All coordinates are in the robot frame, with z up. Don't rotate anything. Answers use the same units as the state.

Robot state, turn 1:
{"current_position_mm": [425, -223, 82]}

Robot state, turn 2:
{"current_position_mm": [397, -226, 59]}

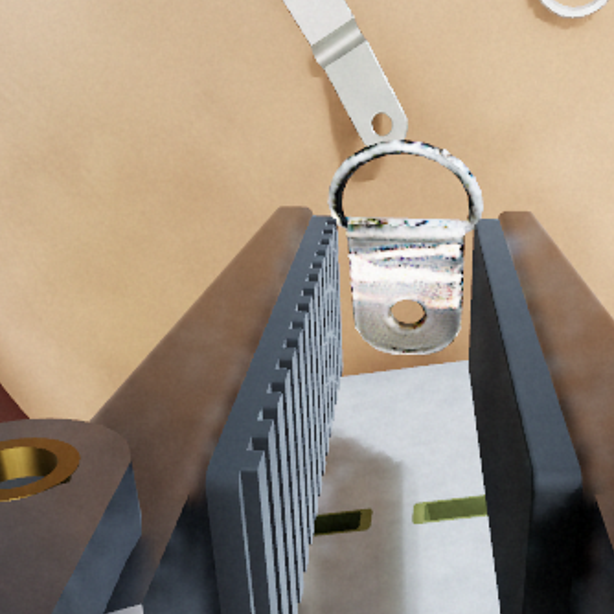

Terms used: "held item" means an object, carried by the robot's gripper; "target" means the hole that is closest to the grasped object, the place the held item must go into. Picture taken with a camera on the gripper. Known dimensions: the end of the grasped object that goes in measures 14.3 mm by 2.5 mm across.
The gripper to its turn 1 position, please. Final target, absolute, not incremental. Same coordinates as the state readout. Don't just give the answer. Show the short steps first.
Now at [397, -226, 59]
Move by [28, 3, 23]
x: 397 + 28 = 425
y: -226 + 3 = -223
z: 59 + 23 = 82
=> [425, -223, 82]
